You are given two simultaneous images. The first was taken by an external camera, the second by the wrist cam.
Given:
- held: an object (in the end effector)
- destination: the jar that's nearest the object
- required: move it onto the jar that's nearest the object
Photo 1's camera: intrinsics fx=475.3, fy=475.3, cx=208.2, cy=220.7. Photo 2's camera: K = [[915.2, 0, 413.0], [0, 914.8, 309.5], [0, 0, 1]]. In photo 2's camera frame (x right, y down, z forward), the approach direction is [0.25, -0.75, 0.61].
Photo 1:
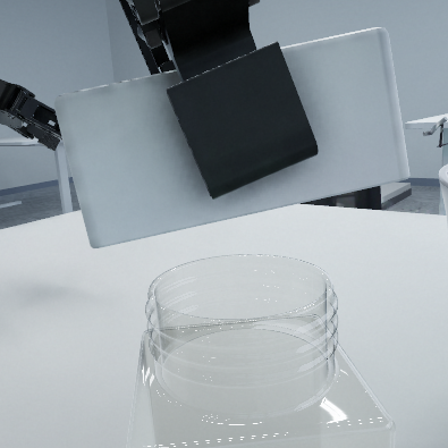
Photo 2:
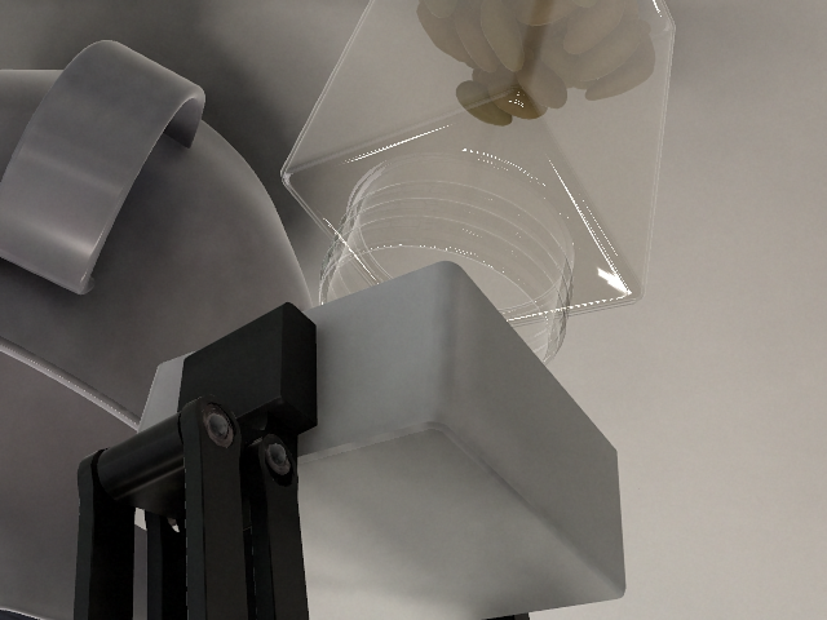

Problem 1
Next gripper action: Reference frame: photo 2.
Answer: Tilt the object's rear end 9° left, pivoting on its leading end. Move the object 2.5 mm right and 3.6 mm to the far side. Then slide it straight on.
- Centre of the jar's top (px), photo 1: (239, 281)
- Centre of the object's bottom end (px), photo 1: (234, 198)
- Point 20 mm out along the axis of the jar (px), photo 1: (234, 203)
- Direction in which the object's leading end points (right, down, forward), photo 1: [0.21, 0.97, 0.15]
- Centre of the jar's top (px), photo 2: (434, 328)
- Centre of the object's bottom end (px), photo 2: (393, 411)
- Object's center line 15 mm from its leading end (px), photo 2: (384, 491)
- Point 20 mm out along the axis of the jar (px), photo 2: (407, 416)
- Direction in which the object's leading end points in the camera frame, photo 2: [0.08, -0.77, 0.63]
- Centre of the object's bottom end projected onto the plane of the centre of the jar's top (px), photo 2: (424, 313)
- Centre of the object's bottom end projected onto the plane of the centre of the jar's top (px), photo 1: (239, 288)

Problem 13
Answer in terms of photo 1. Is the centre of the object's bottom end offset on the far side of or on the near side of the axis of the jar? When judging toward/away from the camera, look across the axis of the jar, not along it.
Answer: Near side

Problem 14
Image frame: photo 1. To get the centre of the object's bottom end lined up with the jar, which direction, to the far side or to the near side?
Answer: Far side
